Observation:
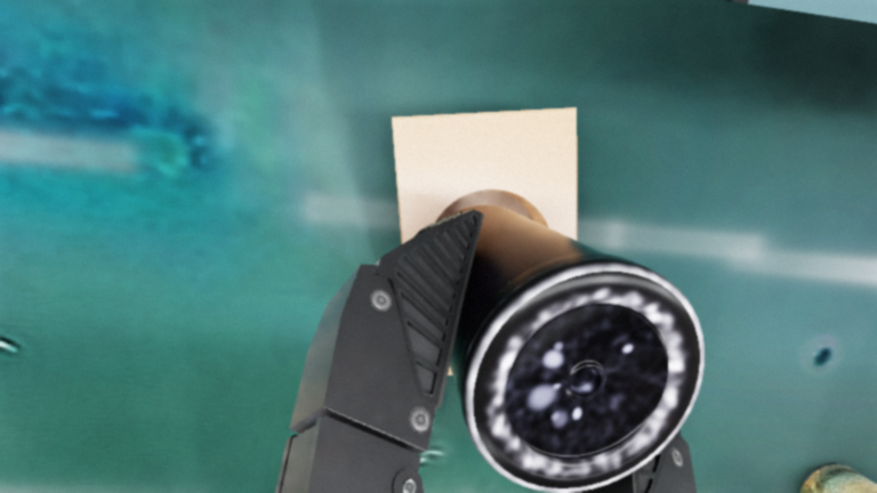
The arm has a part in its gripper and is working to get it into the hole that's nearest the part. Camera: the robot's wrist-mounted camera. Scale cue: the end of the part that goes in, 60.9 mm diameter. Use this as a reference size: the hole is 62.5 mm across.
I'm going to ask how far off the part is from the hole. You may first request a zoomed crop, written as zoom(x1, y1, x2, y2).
zoom(310, 80, 660, 430)
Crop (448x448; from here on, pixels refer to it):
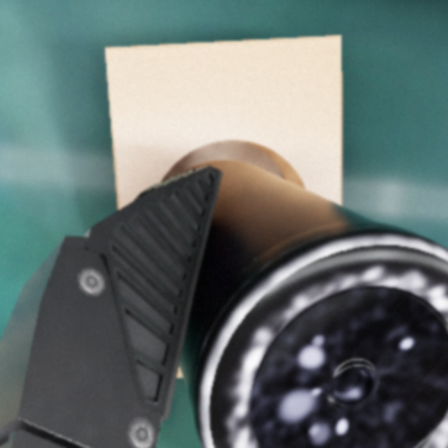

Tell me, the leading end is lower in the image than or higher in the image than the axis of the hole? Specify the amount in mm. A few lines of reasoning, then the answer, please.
Leading end at (219, 240), hole at (231, 222)
Gap along the axis ≈ 5.1 mm
Pushed straight in, it lands at (217, 237)
Its miss has a component of 14.7 px down in the image
Scale that way ≈ 2.56 px/mm
Offset = 14.7 / 2.56 = 5.7 mm
=> 5.7 mm lower

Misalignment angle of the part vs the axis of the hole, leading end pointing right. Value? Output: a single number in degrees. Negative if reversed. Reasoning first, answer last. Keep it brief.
Leading end at (219, 240)
50 mm back along its center line: (268, 293)
If it were straight, that would be at (252, 279)
The difference has a component of 16.2 px right
At about 3.52 px/mm, that's 16.2 / 3.52 = 4.6 mm
Its back end leans asin(4.6 / 50) = 5° that way, so its leading end points left
=> -5

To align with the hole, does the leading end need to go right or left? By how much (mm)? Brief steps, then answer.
Leading end at (219, 240), hole at (231, 222)
Gap along the axis ≈ 5.1 mm
Pushed straight in, it lands at (217, 237)
Its miss has a component of 13.7 px left
Scale that way ≈ 2.58 px/mm
Offset = 13.7 / 2.58 = 5.3 mm
=> 5.3 mm right

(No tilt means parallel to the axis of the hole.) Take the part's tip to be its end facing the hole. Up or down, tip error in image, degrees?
Up 5°

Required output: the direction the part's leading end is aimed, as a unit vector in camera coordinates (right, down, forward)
[-0.17, -0.24, 0.95]

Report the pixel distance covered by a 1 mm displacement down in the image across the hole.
2.6

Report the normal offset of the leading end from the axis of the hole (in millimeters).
7.8
